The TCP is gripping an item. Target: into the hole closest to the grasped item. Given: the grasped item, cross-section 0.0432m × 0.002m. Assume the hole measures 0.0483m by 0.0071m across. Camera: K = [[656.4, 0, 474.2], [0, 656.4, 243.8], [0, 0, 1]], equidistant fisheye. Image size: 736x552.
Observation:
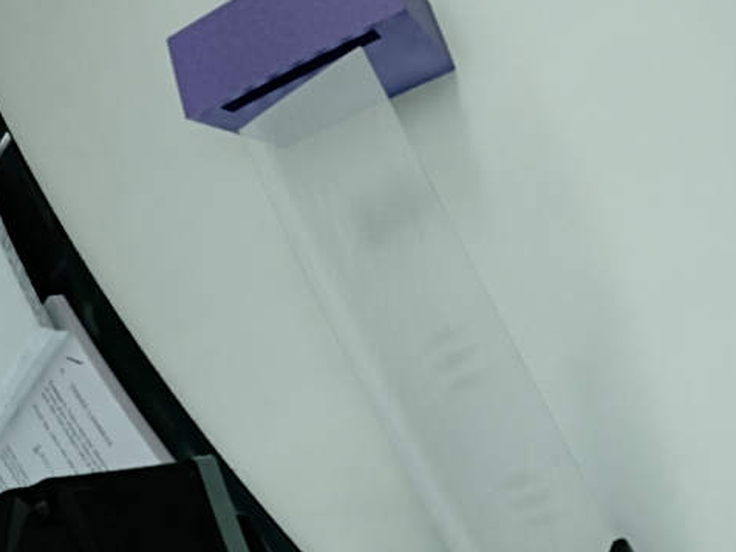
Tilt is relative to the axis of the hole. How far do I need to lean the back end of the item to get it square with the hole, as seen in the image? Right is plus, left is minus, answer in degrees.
-6.6°

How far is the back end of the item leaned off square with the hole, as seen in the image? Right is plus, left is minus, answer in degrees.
6.6°

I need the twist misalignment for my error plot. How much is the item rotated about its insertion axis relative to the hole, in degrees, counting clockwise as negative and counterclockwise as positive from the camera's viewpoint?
4.5°

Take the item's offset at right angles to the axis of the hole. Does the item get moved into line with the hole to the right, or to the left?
right

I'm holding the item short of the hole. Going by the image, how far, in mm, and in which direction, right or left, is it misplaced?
2 mm, left

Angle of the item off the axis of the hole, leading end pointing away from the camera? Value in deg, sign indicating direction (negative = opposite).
1.3

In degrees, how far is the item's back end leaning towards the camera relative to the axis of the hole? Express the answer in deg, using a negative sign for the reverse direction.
1.3

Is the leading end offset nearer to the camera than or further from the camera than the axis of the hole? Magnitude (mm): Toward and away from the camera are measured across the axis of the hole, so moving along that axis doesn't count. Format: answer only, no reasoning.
6 mm further

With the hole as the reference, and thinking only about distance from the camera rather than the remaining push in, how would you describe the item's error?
Further from the camera than the target
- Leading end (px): (297, 90)
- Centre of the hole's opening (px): (298, 72)
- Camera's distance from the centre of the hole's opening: 18.0 cm
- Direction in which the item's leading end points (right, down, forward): [-0.46, -0.89, 0.07]
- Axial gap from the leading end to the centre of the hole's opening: 3 mm
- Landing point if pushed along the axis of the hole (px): (295, 82)
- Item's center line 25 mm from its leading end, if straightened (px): (324, 172)
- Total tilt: 6.8°
